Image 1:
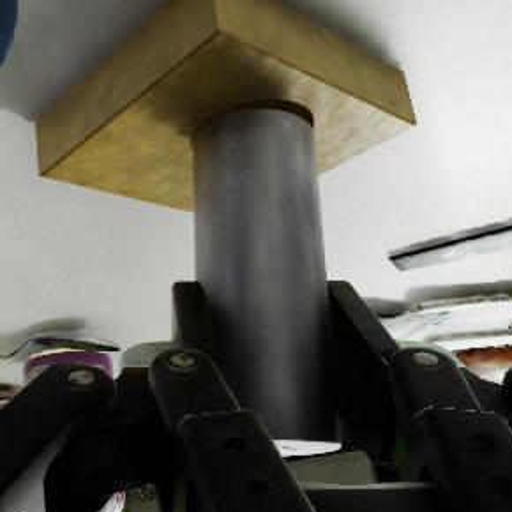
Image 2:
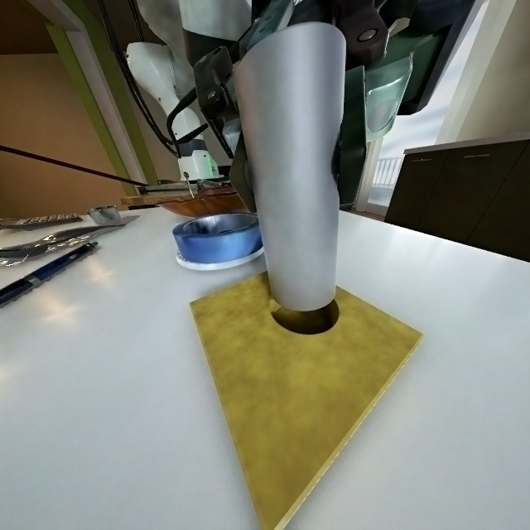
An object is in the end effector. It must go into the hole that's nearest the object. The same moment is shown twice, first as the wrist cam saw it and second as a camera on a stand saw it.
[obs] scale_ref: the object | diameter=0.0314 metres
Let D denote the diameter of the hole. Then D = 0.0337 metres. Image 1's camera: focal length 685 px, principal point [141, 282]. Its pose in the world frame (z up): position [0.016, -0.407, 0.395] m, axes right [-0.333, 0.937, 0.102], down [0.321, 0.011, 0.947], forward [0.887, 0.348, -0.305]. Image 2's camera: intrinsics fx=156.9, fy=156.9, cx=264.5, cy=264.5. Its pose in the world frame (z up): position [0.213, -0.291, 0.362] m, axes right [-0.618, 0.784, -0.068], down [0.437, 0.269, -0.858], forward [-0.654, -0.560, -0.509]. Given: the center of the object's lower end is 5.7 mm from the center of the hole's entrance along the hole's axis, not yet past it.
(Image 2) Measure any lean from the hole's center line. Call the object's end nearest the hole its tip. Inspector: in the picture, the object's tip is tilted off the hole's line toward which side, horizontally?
Right
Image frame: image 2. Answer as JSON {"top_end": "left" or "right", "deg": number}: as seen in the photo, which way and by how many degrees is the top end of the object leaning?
{"top_end": "left", "deg": 6}
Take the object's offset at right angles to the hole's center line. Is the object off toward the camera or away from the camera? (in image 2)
away from the camera
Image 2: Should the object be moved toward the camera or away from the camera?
toward the camera
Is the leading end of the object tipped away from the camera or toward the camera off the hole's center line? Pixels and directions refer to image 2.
Toward
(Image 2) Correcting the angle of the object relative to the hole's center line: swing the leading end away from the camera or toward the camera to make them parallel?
Away
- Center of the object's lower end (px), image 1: [252, 143]
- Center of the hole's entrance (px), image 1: [251, 134]
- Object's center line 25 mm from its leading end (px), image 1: [257, 231]
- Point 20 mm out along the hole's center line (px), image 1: [262, 201]
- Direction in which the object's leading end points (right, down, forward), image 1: [0.01, -0.94, 0.34]
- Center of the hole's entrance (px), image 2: [302, 304]
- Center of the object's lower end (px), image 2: [301, 289]
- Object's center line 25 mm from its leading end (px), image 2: [298, 243]
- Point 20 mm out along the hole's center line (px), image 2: [305, 271]
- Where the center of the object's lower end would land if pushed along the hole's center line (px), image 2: [301, 297]
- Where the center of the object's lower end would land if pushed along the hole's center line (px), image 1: [249, 124]
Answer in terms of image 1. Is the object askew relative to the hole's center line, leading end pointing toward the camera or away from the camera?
Away
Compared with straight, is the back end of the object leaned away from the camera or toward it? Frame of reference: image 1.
Toward the camera
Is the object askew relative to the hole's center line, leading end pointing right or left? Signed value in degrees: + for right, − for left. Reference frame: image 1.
6
